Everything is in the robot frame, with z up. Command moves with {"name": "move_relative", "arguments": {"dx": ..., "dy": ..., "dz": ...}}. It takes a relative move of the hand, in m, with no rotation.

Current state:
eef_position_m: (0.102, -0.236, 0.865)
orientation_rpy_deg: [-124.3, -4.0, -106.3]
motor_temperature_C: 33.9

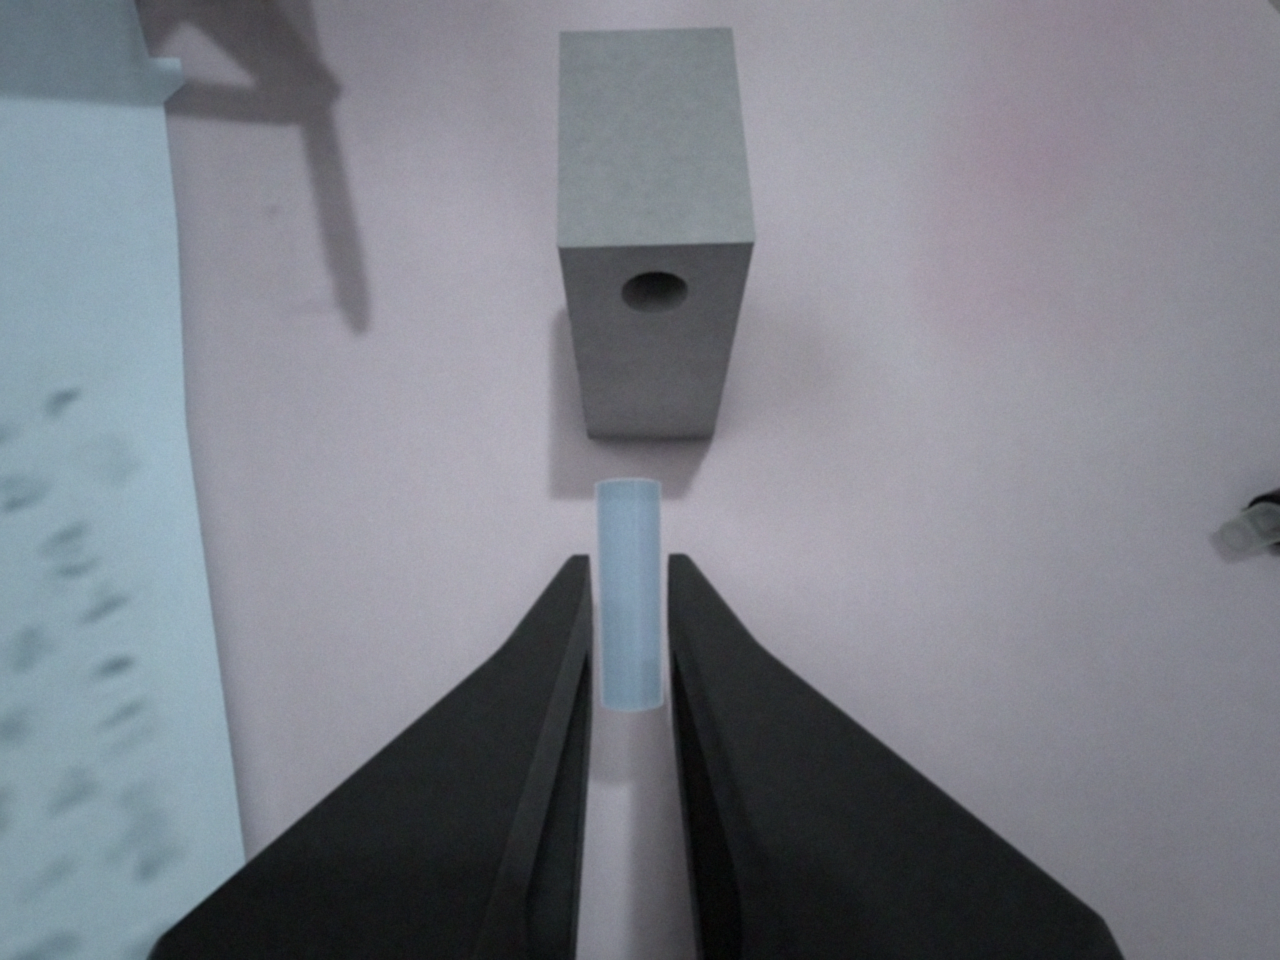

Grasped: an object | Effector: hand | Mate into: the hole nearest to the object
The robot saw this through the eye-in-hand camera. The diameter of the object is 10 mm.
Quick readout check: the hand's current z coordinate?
0.865 m
